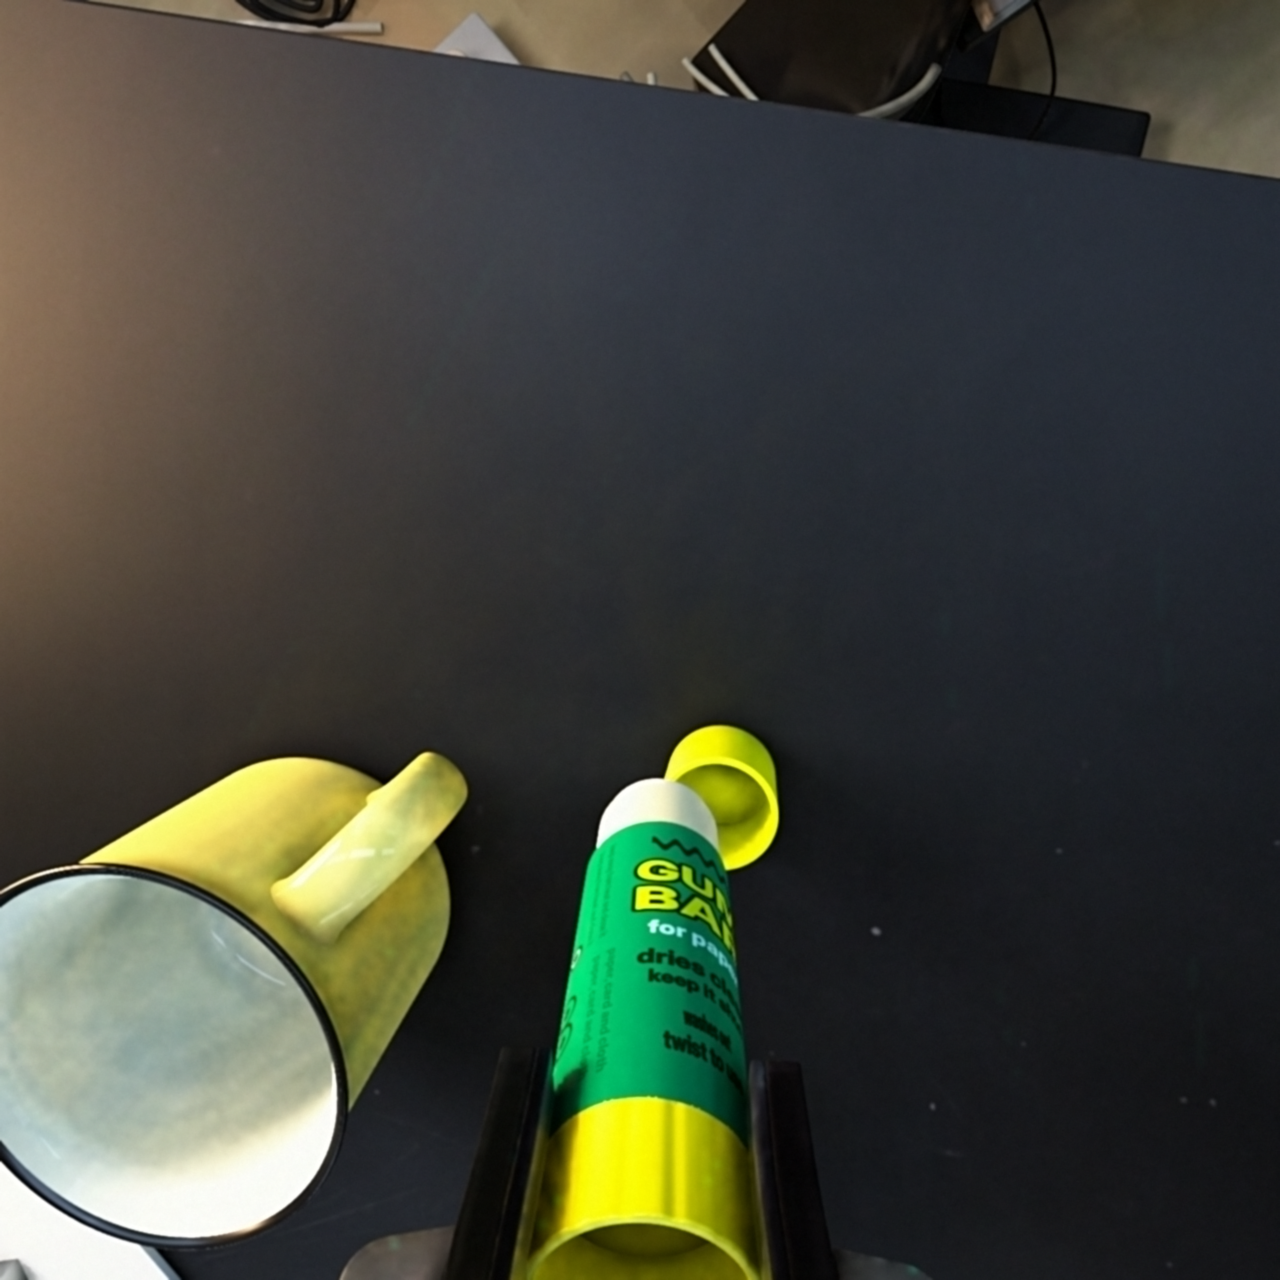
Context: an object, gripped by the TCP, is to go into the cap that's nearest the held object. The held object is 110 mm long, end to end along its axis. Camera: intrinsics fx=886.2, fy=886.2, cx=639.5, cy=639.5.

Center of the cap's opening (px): (717, 814)
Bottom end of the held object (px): (658, 824)
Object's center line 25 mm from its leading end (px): (656, 886)
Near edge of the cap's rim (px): (727, 764)
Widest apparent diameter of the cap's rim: 109 px
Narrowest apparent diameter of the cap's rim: 99 px
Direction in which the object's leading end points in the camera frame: [0.04, -0.32, 0.95]
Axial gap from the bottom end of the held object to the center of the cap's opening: 18.4 mm
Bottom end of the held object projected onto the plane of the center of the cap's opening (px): (666, 795)

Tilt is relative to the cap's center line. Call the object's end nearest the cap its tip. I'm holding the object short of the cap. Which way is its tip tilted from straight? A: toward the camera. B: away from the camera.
A

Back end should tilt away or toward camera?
toward

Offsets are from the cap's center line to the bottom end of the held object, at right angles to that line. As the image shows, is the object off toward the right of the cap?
No

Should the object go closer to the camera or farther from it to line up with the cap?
Farther

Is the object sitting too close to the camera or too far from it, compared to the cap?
Too close
